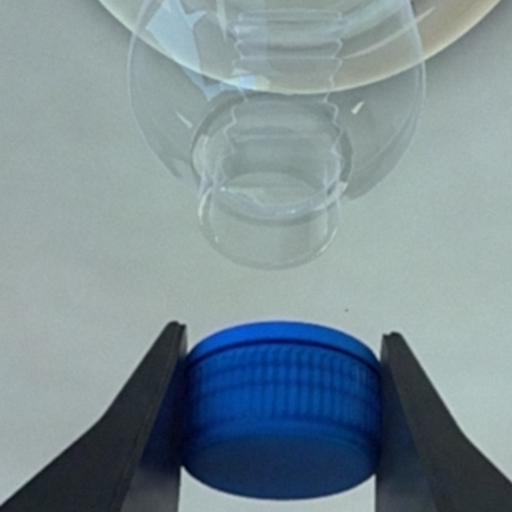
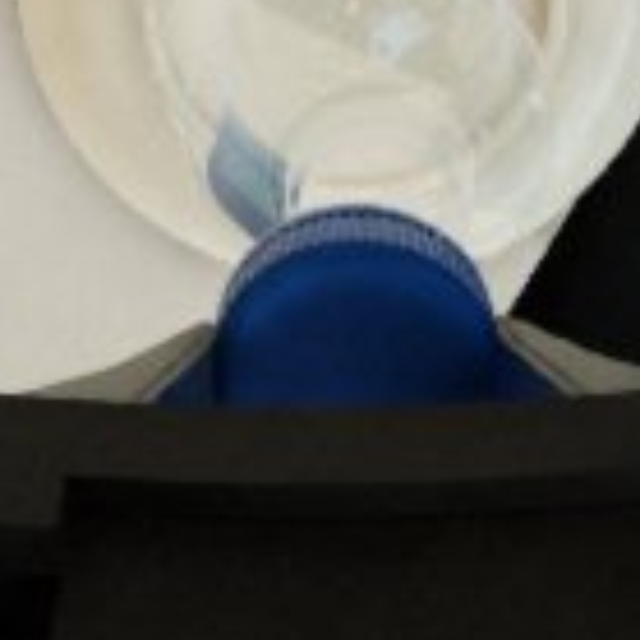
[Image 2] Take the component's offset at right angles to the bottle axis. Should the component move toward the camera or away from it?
away
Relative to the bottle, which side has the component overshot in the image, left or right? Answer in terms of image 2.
Left
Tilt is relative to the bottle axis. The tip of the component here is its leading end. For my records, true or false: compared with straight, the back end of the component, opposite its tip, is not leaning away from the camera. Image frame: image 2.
True
